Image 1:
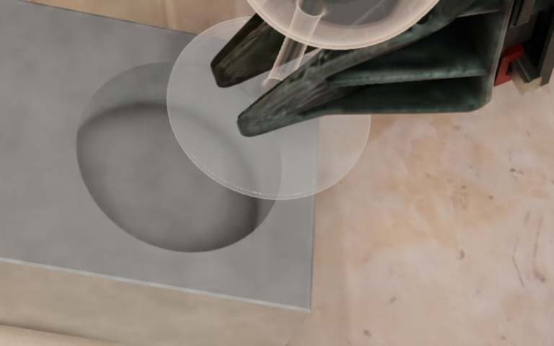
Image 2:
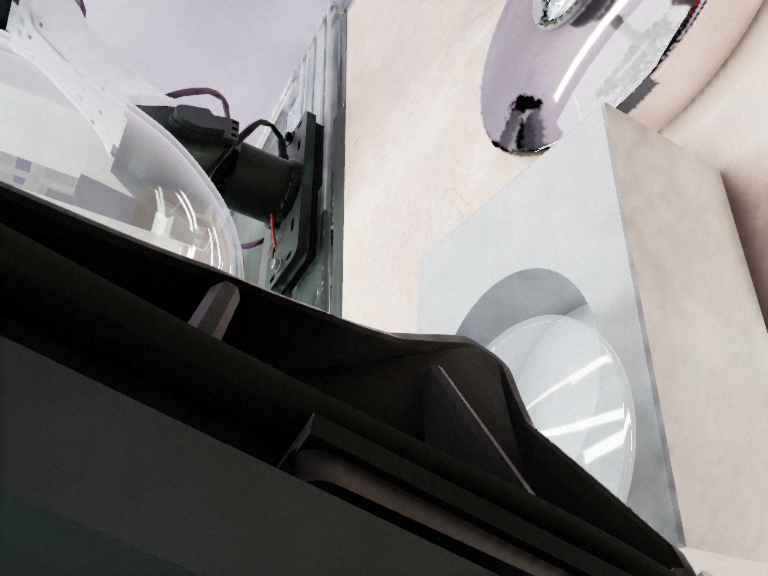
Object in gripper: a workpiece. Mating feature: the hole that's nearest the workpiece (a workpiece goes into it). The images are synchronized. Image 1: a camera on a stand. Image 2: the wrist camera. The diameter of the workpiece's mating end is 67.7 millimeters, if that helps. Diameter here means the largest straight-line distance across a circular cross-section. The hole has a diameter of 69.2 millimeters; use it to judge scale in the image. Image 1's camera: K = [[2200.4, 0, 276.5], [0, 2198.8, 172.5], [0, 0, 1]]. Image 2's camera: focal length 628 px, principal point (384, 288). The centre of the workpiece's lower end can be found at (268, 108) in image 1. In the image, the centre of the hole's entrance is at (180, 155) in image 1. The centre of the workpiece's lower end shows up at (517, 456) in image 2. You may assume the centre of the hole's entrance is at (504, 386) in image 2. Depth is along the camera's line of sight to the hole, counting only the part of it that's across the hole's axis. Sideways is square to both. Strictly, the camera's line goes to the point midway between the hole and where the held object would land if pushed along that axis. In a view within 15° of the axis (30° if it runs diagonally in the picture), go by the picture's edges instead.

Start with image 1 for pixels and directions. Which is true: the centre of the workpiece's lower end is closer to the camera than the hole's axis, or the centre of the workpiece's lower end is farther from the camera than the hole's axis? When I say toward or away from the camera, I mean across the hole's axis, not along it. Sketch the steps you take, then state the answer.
Image 1: leading end at (268, 108), hole at (180, 155)
Image 2: leading end at (517, 456), hole at (504, 386)
Let g be the gap along the axis, d the offset away from image 1's camera, and s the offset to the right in image 1
s ≈ 17.0 mm
In image 1 it looks 27.8 mm out along the axis: 0.51 g + 0.86 d - 0.02 s = 27.8
In image 2 it looks -7.1 mm out along the axis: 0.8 g - 0.59 d - 0.06 s = -7.1
Solving: g = 11.5 mm, d = 25.9 mm
=> farther

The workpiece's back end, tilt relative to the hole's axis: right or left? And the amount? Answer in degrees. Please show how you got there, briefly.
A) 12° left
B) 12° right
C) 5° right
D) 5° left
Leading end at (268, 108)
50 mm back along its center line: (301, 30)
If it were straight, that would be at (314, 33)
The difference has a component of 12.8 px left
At about 3.24 px/mm, that's 12.8 / 3.24 = 4.0 mm
Its back end leans asin(4.0 / 50) = 5° that way, so its leading end points right
=> D
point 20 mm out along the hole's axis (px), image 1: (195, 127)
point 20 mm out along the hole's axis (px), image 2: (444, 368)
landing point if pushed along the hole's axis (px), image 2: (555, 466)
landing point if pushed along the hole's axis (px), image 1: (258, 124)
